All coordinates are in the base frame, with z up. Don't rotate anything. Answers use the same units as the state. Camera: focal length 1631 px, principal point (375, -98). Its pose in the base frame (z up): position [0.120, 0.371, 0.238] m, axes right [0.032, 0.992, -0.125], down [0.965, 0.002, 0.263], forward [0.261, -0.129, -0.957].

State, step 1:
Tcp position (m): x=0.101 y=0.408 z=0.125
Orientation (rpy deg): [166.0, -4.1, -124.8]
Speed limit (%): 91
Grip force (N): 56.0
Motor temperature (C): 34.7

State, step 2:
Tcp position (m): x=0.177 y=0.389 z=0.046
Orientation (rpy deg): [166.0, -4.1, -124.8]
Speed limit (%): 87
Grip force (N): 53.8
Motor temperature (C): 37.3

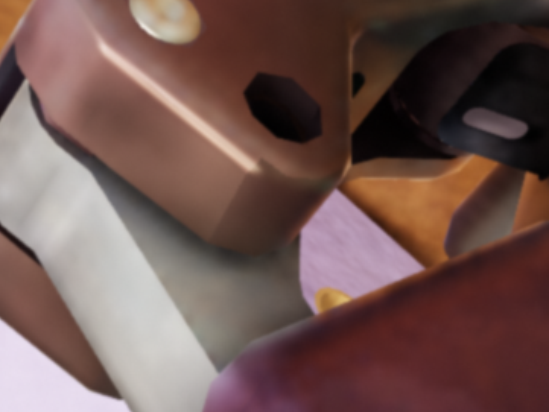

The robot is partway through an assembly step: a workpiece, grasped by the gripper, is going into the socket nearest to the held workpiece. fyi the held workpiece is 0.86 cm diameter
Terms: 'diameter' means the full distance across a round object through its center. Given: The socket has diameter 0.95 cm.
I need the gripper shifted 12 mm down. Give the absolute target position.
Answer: x=0.177 y=0.389 z=0.034
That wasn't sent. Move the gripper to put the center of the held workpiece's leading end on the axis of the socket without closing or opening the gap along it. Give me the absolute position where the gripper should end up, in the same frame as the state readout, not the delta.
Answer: x=0.173 y=0.384 z=0.049
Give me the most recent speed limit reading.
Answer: 87%
